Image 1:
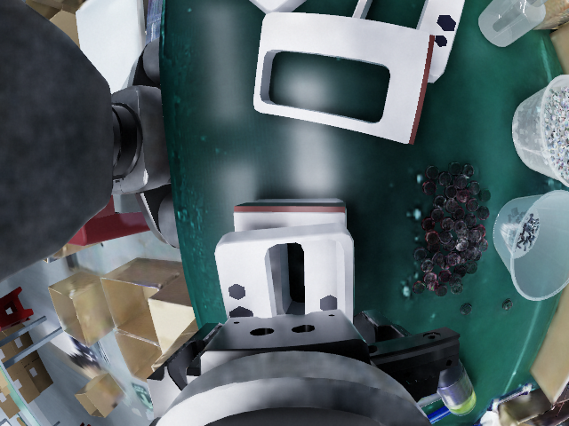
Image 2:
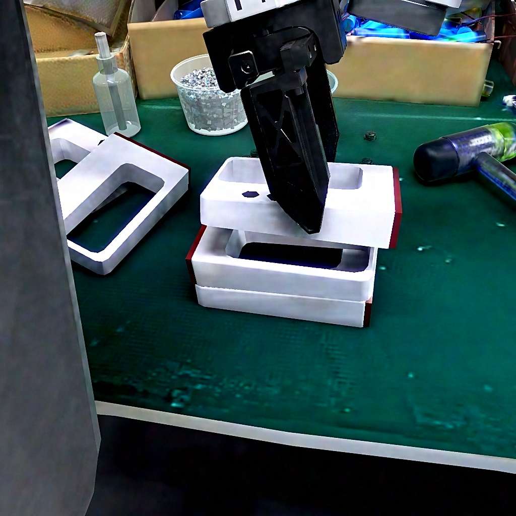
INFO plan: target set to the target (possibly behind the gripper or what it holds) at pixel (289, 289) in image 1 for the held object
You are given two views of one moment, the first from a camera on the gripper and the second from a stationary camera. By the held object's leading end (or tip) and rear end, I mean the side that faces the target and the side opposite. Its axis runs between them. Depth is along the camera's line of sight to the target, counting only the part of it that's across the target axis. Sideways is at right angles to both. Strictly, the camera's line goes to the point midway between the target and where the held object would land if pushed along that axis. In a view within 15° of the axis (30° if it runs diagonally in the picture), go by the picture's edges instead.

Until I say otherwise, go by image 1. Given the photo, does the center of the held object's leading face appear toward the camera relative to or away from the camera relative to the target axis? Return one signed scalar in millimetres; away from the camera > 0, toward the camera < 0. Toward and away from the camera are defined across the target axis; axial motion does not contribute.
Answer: 5.3

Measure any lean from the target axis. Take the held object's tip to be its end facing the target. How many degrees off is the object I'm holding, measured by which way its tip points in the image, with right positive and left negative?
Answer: -14°

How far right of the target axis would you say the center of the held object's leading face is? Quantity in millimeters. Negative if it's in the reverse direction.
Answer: 6.0

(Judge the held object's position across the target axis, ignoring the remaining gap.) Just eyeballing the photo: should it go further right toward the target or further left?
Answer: It should go further left.

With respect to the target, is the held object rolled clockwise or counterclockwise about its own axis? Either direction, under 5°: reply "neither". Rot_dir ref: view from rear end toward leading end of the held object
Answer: neither

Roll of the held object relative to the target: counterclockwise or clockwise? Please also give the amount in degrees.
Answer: Counterclockwise, 3°
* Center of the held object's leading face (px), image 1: (291, 310)
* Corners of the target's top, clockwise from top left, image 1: (232, 208), (346, 208), (340, 355), (246, 345)
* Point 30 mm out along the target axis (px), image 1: (276, 315)
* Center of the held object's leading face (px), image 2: (301, 210)
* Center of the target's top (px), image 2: (288, 230)
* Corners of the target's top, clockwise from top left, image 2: (220, 189), (382, 204), (372, 281), (186, 258)
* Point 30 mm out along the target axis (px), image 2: (287, 187)
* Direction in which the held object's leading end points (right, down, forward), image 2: [-0.05, 0.87, 0.49]
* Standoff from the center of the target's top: 12.5 mm
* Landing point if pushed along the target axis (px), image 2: (301, 228)
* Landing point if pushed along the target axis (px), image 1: (295, 300)

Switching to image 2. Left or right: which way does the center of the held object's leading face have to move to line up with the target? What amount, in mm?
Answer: Left, 7.8 mm
